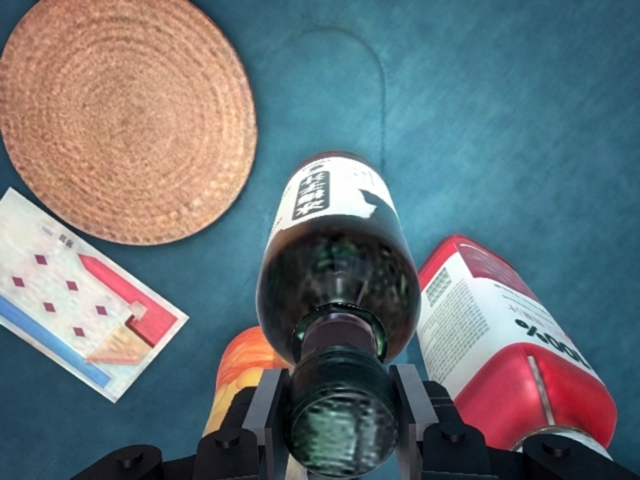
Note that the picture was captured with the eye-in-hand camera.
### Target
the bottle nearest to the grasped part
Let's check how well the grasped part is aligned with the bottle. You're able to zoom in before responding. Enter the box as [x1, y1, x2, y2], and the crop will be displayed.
[260, 270, 460, 470]
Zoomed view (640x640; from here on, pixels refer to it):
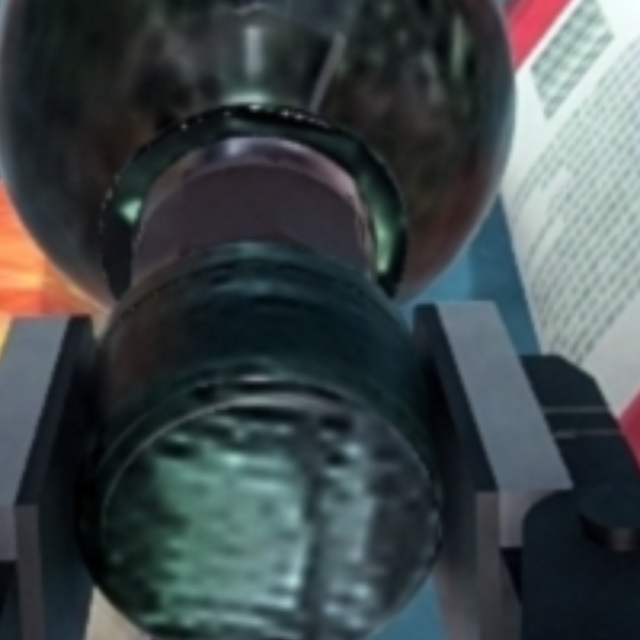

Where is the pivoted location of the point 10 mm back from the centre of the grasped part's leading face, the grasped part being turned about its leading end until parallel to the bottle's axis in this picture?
[256, 459]

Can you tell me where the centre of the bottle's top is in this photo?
[255, 342]

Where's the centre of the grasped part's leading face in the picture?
[254, 384]

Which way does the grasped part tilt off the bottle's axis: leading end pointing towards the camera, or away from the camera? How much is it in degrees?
0 degrees

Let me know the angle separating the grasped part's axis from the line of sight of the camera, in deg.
36

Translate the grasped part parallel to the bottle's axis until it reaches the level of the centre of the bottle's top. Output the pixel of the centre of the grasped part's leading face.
[252, 312]

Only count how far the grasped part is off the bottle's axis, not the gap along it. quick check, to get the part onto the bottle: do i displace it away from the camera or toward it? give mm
away from the camera, 3.2 mm

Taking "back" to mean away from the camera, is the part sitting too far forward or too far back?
too far forward

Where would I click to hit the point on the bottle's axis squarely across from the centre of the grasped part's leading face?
[257, 415]

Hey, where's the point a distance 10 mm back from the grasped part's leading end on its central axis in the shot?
[257, 460]
